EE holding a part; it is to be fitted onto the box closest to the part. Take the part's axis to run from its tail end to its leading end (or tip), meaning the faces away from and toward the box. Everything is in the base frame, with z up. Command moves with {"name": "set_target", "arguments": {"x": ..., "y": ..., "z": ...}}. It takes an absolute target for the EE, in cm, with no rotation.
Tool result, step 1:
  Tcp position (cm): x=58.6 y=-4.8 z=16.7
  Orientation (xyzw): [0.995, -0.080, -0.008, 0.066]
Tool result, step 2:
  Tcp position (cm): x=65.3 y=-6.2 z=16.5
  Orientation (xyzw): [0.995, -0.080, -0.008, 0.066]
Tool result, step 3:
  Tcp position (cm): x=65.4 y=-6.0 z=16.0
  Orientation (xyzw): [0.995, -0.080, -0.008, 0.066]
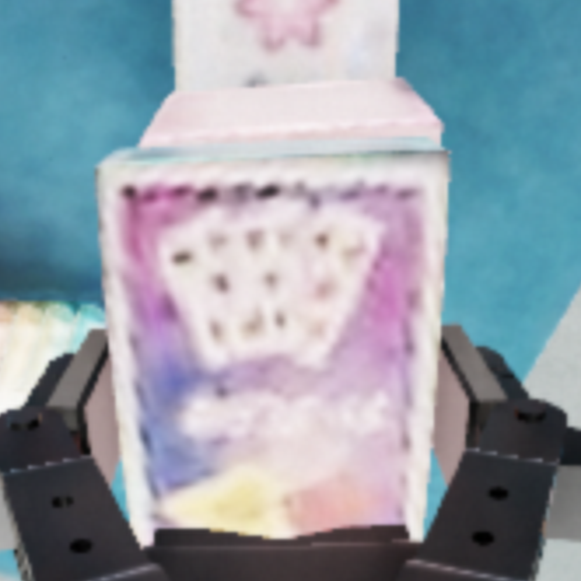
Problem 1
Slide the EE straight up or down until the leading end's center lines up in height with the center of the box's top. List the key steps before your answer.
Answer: Now at x=65.4 y=-6.0 z=16.0
Move by x=0.0 y=0.0 z=-1.8
x: 65.4 + 0.0 = 65.4
y: -6.0 + 0.0 = -6.0
z: 16.0 - 1.8 = 14.2
Answer: {"name": "set_target", "arguments": {"x": 65.4, "y": -6.0, "z": 14.2}}
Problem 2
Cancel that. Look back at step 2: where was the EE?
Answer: x=65.3 y=-6.2 z=16.5
